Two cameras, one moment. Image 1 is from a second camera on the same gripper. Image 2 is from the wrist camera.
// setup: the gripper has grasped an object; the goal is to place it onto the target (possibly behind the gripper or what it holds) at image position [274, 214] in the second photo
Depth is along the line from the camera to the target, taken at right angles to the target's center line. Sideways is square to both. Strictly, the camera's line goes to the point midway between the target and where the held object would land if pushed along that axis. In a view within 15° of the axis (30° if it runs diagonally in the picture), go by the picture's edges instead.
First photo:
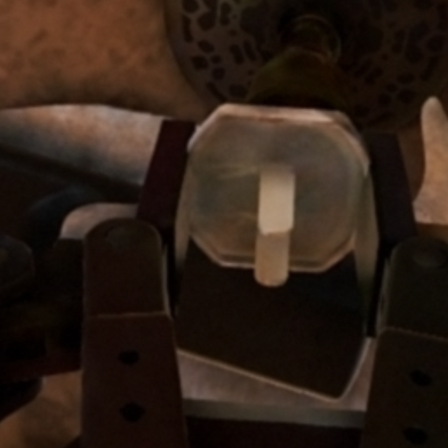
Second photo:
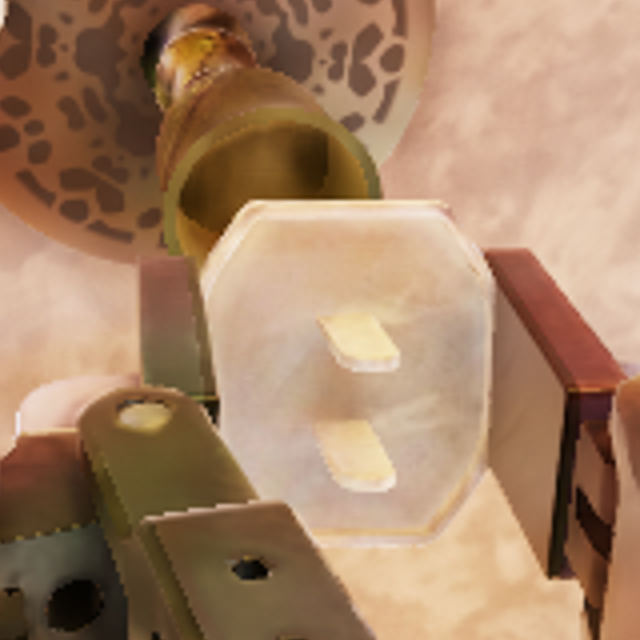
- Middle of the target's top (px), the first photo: (294, 143)
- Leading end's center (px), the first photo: (276, 187)
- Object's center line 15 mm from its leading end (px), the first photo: (273, 243)
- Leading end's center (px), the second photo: (339, 370)
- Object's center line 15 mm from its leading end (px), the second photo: (364, 412)
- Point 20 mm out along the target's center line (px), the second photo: (306, 278)
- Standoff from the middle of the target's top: 31.1 mm
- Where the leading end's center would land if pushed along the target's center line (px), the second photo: (285, 258)
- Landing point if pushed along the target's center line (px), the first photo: (288, 116)
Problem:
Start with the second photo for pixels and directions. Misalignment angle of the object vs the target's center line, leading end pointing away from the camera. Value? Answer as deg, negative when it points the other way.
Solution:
13
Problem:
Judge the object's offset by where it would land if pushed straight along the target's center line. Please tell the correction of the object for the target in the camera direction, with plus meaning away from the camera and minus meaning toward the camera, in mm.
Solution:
-6.6 mm
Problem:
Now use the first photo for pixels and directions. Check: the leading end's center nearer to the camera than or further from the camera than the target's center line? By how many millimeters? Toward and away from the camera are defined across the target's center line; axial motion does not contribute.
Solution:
Nearer, 6.3 mm
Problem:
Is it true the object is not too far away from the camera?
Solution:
Yes
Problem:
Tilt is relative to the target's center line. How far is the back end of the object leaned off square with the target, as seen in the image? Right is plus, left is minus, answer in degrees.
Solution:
5°
